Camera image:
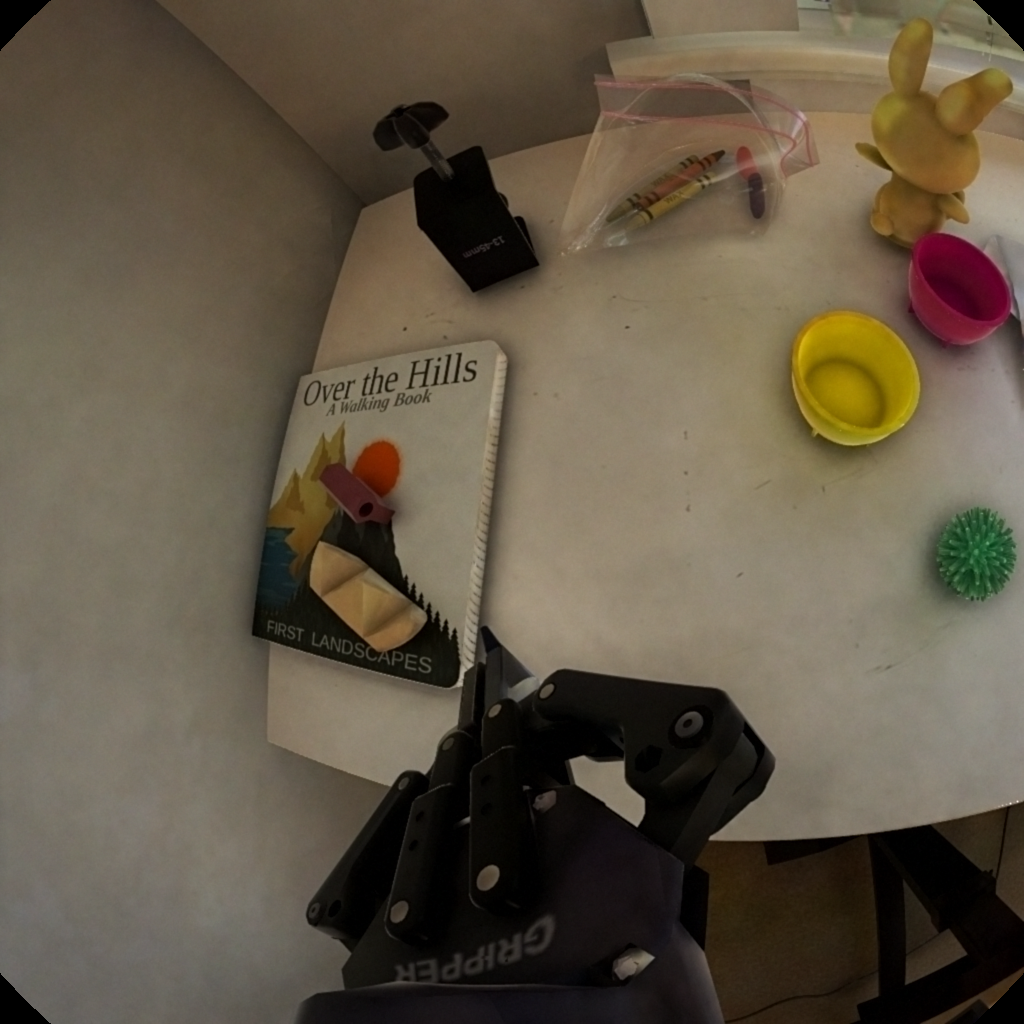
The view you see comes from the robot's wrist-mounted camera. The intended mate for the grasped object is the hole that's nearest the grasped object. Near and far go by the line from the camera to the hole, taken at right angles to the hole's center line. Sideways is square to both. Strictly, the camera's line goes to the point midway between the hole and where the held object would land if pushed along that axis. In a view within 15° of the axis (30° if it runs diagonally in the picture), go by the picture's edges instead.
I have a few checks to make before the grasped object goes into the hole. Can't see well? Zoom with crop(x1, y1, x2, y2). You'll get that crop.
crop(270, 430, 550, 710)
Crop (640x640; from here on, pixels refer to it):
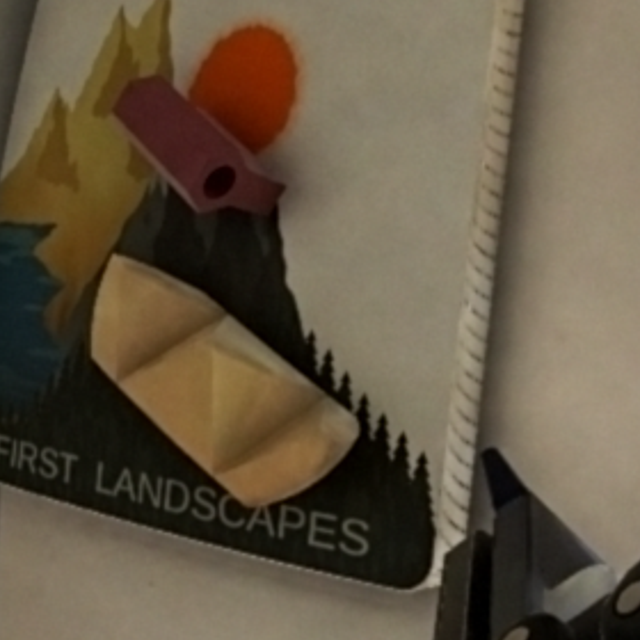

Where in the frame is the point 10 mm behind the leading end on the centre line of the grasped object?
(509, 496)

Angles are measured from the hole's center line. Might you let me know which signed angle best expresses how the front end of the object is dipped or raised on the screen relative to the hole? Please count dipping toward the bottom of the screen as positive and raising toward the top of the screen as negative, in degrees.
-19°

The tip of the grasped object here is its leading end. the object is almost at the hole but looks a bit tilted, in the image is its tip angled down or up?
its tip is angled up.

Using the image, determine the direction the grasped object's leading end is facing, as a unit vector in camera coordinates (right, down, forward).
[-0.40, -0.64, 0.66]

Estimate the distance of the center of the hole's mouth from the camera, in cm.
23.9 cm

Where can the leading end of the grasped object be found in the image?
(488, 451)

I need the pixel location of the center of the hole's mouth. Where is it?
(219, 182)

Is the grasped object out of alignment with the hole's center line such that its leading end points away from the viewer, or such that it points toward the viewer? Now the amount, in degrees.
12 degrees away

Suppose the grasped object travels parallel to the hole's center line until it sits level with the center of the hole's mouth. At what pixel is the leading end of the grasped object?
(212, 188)

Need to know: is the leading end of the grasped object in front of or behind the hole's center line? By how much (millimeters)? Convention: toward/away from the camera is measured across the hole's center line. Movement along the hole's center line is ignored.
0.1 mm in front

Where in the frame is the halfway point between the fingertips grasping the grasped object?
(529, 558)
